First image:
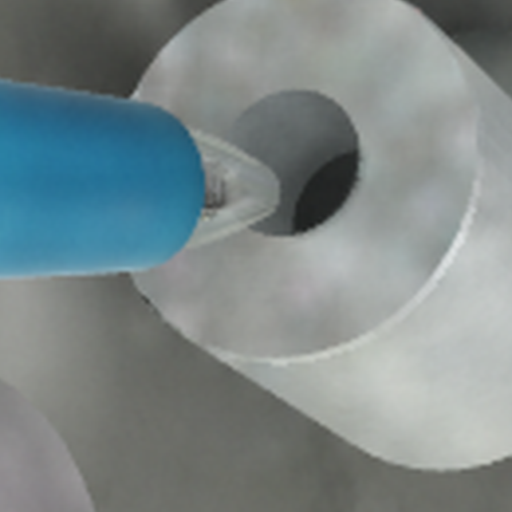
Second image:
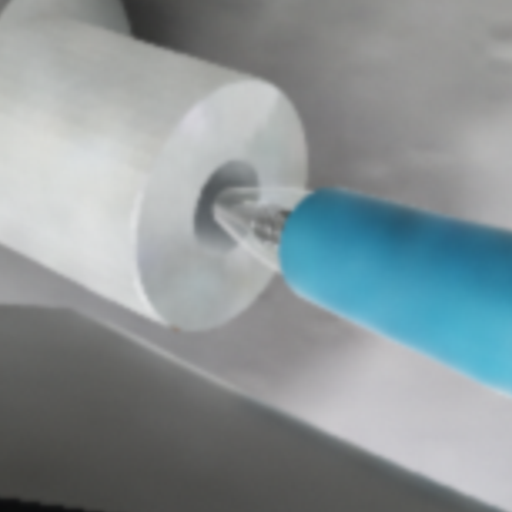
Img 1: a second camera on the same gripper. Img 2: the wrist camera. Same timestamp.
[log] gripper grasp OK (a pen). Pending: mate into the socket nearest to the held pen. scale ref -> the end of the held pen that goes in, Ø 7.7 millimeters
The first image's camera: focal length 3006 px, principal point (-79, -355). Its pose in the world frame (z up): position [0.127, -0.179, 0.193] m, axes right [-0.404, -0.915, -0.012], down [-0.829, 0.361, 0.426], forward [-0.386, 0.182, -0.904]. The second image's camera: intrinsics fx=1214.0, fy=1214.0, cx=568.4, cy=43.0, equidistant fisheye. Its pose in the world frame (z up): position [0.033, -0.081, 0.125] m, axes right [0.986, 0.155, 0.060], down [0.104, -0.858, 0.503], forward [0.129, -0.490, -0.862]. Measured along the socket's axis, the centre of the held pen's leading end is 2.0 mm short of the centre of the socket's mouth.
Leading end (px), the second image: (228, 206)
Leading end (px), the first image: (256, 191)
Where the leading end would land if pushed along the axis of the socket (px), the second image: (212, 200)
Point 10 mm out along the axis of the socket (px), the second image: (310, 240)
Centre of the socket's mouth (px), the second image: (227, 208)
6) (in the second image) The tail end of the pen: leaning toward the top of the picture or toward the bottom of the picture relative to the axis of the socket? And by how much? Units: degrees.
Up, 0.1°
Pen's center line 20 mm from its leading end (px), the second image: (368, 259)
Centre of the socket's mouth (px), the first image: (288, 162)
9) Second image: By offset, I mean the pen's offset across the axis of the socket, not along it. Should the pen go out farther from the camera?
Yes
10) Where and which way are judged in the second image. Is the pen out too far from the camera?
No
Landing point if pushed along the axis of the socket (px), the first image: (268, 201)
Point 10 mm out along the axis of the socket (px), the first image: (224, 111)
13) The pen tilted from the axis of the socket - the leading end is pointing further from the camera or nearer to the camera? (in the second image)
Further
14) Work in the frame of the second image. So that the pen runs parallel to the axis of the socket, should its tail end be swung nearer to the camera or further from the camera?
Further
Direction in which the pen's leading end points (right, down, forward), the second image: [-0.76, -0.12, 0.64]
